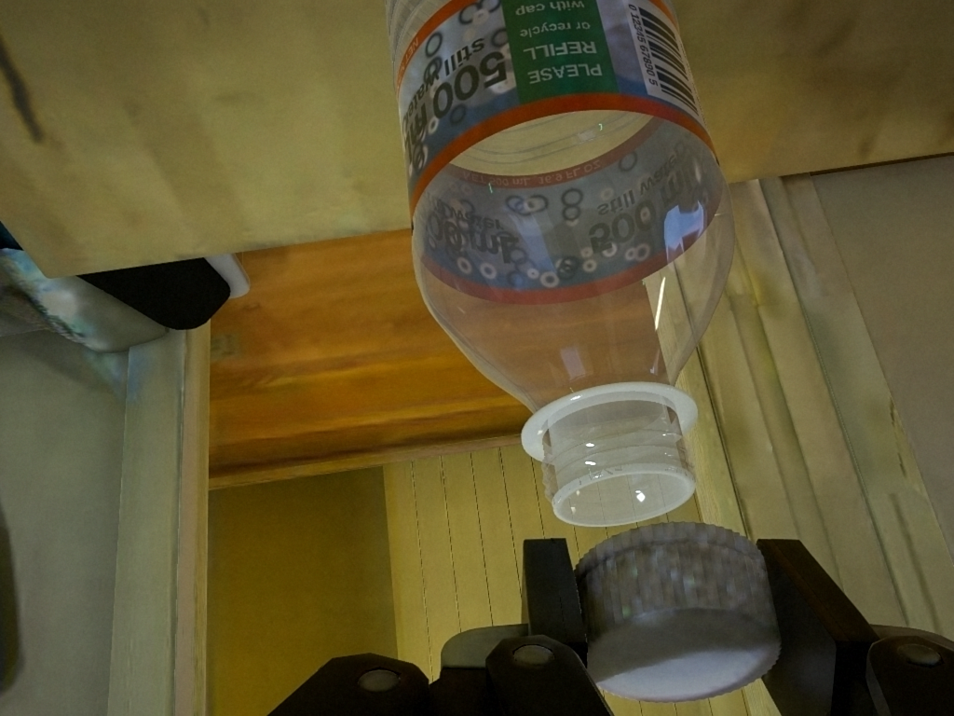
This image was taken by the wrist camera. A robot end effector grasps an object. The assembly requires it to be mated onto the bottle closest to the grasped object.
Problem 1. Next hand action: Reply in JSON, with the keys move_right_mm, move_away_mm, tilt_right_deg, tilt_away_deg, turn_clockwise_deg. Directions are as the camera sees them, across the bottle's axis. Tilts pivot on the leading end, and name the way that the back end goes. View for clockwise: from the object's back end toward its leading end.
{"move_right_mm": -4.4, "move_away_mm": 8.4, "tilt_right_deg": 3, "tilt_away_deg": 15, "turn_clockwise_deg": 0}
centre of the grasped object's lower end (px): (666, 574)
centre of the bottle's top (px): (624, 500)
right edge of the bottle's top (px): (696, 487)
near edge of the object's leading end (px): (657, 520)
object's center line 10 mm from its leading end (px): (676, 632)
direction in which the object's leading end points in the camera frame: [-0.01, -0.72, 0.70]
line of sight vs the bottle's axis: 69°
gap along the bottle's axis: 16.7 mm
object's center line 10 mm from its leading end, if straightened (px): (680, 637)
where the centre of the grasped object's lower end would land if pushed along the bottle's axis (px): (646, 478)
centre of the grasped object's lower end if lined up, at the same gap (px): (642, 593)
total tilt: 15°
